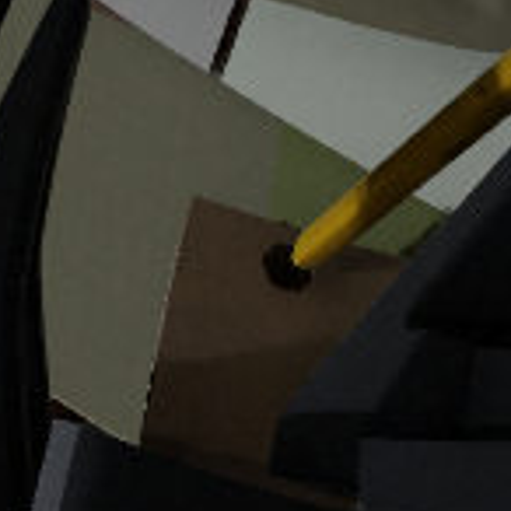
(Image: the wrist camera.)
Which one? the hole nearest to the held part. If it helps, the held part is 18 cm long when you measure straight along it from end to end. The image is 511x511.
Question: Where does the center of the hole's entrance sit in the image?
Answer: (288, 267)

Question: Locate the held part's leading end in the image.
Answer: (299, 261)

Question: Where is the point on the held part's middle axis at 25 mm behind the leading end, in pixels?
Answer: (356, 211)

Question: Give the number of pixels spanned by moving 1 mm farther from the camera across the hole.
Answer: 4.1

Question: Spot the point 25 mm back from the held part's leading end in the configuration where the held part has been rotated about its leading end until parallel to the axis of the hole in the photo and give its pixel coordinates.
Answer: (332, 185)

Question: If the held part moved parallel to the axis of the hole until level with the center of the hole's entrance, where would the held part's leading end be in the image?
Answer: (297, 265)

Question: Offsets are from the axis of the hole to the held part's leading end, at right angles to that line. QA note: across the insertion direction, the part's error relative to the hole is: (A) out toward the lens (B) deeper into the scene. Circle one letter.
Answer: B

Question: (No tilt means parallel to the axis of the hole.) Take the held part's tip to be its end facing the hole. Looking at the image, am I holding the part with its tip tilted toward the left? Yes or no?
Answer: Yes

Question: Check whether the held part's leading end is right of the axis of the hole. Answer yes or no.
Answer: yes

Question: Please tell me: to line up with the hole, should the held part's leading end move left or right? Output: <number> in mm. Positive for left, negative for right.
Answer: 1.4

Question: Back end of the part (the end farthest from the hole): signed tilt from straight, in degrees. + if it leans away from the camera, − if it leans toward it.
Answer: -5°

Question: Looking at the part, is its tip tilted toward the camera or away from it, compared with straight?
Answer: away
